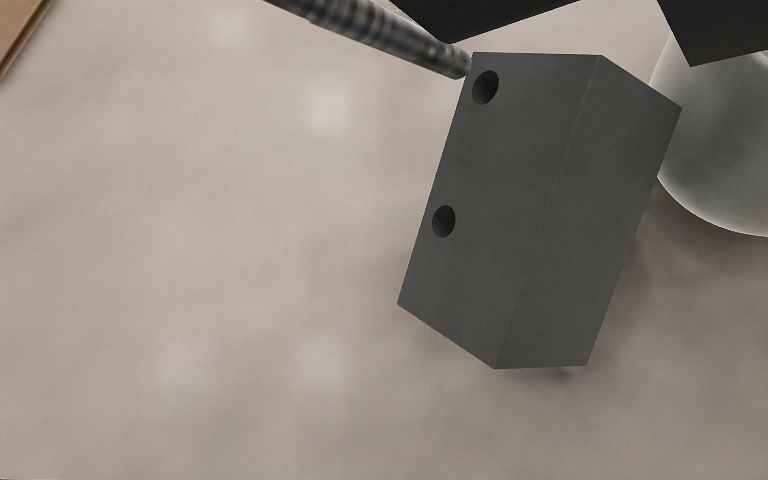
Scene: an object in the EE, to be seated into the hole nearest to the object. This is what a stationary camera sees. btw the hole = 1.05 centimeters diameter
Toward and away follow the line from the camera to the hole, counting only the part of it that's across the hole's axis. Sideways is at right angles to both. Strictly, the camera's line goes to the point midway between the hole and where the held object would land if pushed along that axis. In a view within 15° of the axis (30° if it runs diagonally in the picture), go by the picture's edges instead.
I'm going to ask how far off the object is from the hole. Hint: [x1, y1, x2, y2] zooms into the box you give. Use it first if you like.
[350, 0, 530, 180]
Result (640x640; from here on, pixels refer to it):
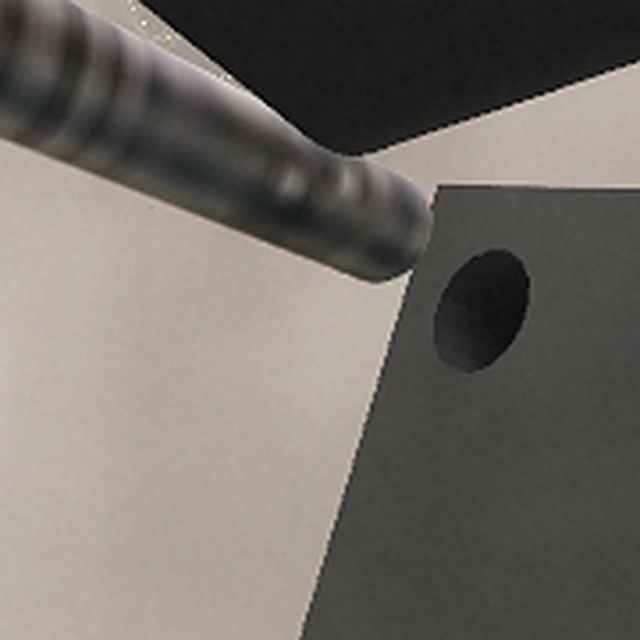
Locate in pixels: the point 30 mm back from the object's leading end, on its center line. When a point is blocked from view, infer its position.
[103, 101]
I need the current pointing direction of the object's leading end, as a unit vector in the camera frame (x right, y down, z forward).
[0.80, 0.13, 0.58]
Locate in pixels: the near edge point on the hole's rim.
[520, 330]
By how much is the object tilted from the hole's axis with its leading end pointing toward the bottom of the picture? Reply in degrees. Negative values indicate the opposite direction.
-1
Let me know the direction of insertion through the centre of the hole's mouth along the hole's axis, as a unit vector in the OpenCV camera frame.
[0.78, 0.13, 0.61]
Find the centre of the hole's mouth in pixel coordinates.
[480, 311]
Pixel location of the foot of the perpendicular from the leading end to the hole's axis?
[388, 269]
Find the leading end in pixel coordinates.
[402, 237]
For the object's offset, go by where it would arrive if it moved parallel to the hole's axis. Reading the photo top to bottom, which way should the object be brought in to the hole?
Toward the bottom
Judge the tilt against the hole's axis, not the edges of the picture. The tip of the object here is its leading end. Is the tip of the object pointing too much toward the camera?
Yes
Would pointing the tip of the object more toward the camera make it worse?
Yes
